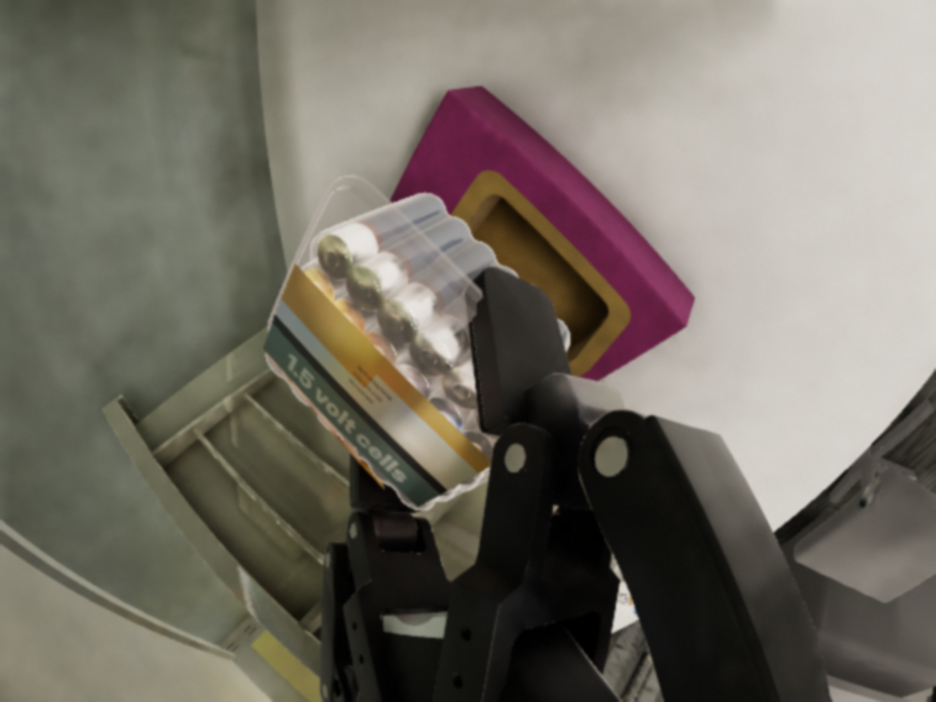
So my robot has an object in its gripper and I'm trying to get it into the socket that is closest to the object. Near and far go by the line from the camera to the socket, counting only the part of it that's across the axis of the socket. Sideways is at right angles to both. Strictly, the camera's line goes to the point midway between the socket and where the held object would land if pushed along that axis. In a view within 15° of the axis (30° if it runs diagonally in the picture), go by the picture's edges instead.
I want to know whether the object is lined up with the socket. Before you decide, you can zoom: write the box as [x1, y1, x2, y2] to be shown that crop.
[220, 0, 760, 540]
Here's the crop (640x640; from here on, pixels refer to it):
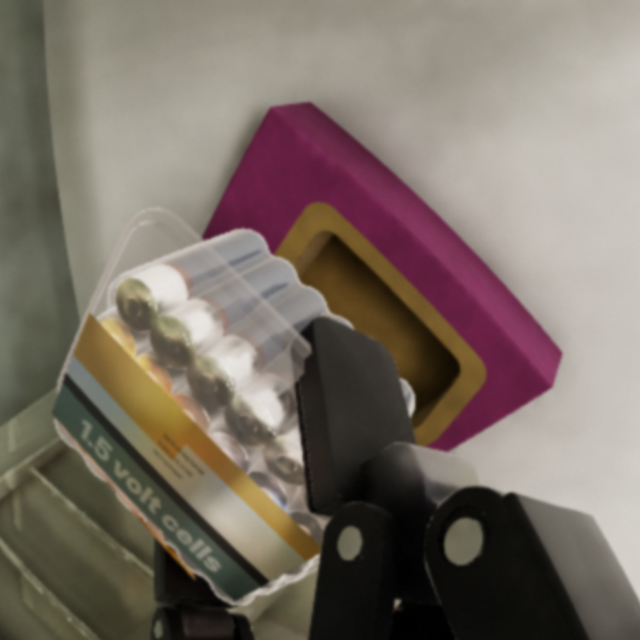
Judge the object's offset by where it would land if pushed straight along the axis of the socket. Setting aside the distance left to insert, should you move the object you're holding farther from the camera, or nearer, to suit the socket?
Farther
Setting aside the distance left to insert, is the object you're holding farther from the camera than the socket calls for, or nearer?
Nearer
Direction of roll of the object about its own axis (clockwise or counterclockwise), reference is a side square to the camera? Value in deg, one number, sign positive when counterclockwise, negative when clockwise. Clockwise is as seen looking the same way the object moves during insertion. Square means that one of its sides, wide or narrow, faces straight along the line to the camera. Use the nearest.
2
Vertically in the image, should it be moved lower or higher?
Lower
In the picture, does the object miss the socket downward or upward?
It misses upward in the picture.
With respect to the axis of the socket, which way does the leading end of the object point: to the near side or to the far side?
far side
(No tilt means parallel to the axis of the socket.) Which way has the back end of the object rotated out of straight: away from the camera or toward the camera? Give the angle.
Toward the camera, 11°
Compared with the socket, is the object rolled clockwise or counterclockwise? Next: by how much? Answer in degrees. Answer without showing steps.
clockwise, 1 degree
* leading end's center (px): (278, 380)
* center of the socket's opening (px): (351, 352)
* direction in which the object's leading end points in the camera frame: [0.43, -0.48, 0.76]
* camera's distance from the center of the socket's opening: 17.6 cm
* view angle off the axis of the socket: 41 degrees
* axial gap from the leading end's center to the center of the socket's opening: 47.4 mm
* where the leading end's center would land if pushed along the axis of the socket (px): (362, 309)
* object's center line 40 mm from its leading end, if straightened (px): (171, 474)
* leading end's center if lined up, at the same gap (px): (271, 428)
